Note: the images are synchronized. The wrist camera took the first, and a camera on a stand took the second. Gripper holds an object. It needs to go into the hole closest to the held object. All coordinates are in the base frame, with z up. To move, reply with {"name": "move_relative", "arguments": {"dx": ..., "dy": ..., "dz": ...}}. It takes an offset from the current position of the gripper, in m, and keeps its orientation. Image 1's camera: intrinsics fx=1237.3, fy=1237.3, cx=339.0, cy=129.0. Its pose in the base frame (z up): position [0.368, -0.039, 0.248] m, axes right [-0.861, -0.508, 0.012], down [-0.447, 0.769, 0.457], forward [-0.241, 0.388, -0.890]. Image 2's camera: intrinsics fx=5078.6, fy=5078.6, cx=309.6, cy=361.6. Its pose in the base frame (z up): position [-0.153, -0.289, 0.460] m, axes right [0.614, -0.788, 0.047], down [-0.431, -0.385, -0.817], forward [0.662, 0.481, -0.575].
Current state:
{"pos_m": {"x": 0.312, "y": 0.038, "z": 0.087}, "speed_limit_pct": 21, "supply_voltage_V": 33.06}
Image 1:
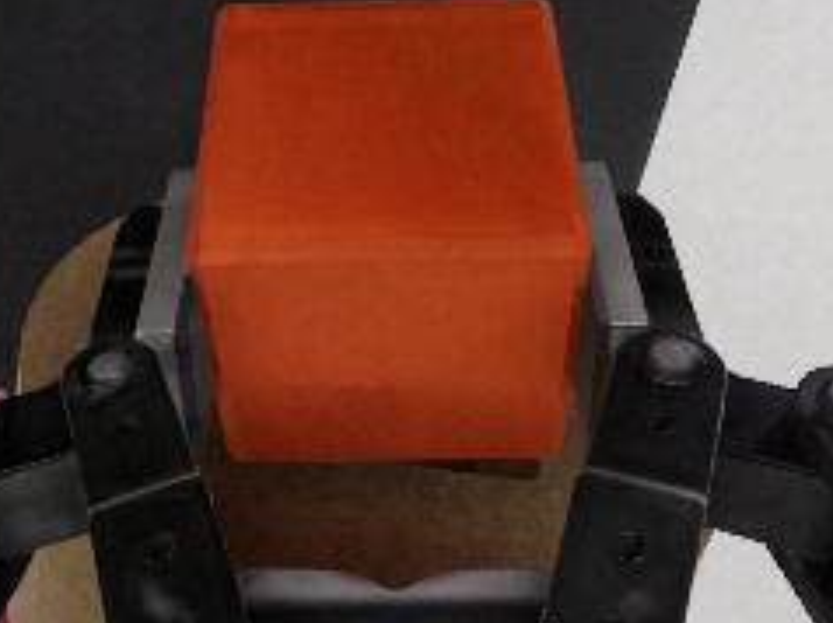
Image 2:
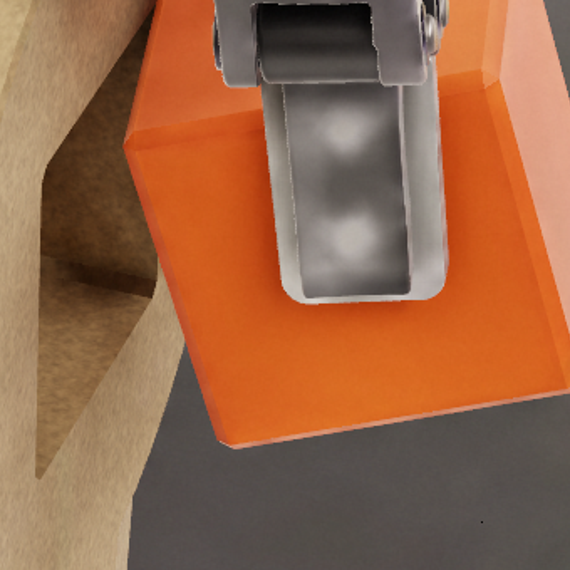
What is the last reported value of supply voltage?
33.06 V
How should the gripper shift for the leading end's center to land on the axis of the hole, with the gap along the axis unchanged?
{"name": "move_relative", "arguments": {"dx": 0.000, "dy": 0.000, "dz": -0.007}}
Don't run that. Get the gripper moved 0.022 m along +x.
{"name": "move_relative", "arguments": {"dx": 0.022, "dy": 0.000, "dz": 0.000}}
